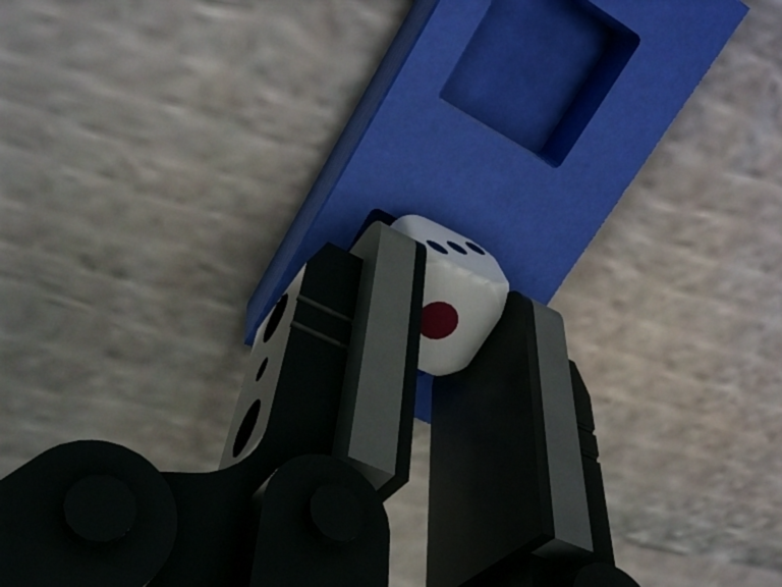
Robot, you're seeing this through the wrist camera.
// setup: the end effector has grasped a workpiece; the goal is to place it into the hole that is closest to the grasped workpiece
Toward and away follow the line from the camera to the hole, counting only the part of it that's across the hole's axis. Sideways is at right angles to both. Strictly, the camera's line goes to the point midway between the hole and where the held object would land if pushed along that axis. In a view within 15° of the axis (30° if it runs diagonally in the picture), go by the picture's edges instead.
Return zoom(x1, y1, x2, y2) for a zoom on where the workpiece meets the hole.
zoom(260, 100, 620, 460)
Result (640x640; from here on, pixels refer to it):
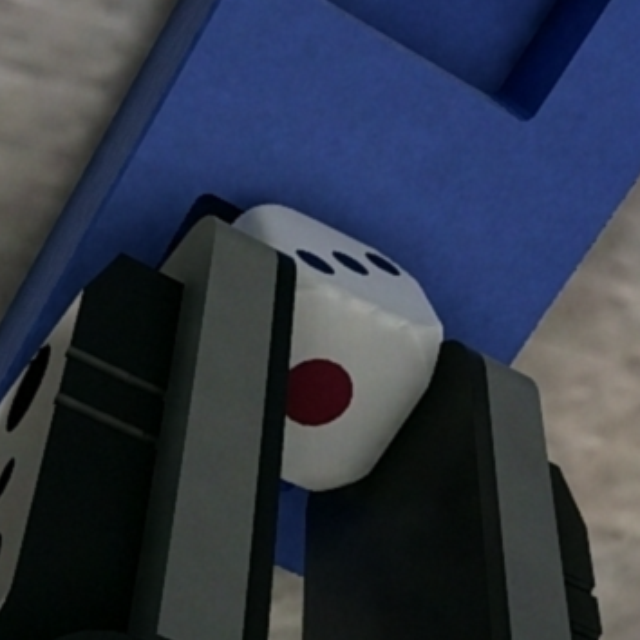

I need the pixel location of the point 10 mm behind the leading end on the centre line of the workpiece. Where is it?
(303, 356)

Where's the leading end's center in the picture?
(286, 304)

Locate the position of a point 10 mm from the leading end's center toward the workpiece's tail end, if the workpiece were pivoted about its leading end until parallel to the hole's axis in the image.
(307, 351)

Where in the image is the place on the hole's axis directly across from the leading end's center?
(249, 356)

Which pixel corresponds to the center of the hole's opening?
(247, 350)

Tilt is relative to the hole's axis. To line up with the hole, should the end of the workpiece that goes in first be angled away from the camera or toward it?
away

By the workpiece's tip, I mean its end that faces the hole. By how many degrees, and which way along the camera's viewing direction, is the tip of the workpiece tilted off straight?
2° toward the camera

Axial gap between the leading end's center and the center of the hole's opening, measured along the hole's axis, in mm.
1 mm

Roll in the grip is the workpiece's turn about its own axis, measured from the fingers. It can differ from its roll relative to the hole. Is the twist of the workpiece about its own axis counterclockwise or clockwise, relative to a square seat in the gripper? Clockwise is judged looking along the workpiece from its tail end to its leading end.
Counterclockwise

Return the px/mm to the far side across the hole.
10.4

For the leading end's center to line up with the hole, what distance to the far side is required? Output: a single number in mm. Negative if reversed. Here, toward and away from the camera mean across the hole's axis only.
3

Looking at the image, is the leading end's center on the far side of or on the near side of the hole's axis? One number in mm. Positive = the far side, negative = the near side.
-3

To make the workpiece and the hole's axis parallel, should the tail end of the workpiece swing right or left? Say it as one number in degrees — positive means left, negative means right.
-3

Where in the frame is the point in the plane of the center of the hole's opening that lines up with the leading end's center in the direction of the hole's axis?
(283, 299)

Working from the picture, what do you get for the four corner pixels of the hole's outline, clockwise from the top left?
(201, 188), (415, 300), (288, 496), (78, 400)

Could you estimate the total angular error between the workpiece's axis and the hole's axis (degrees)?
3
